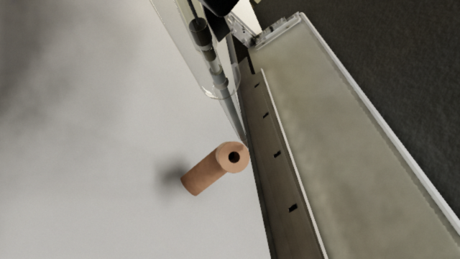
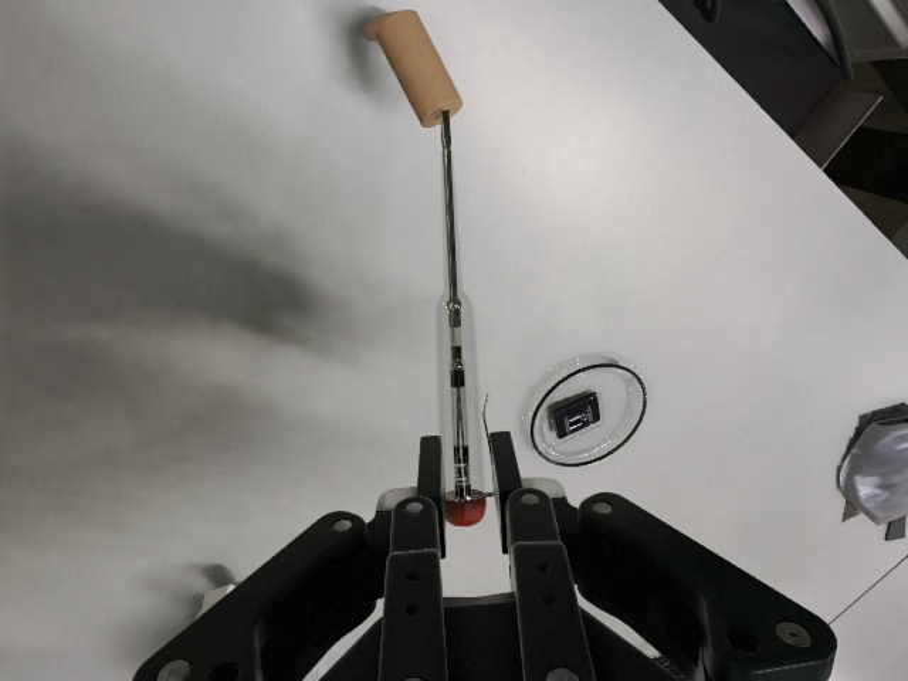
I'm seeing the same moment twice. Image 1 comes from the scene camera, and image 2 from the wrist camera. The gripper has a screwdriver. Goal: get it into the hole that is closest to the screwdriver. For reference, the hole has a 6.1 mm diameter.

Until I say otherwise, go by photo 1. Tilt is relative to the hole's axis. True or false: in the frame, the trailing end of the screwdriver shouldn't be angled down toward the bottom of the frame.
False

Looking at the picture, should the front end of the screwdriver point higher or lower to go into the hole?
higher

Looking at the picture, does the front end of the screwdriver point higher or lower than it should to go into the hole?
lower

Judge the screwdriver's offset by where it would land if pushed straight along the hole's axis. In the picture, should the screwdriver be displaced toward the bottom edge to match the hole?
Yes

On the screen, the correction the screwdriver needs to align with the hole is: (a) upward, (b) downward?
(b) downward

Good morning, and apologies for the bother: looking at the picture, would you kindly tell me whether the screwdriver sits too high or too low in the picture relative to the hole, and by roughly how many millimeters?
Too high, by 5.9 mm

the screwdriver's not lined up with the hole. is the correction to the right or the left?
to the left

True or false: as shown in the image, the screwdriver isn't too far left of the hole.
True

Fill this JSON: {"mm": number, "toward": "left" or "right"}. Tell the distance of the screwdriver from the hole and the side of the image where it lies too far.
{"mm": 6.4, "toward": "right"}

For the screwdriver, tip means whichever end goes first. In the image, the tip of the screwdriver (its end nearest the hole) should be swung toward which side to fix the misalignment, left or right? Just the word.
left

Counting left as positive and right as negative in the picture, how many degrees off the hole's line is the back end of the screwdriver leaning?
15.0°

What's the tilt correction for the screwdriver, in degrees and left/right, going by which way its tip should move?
15.0° left
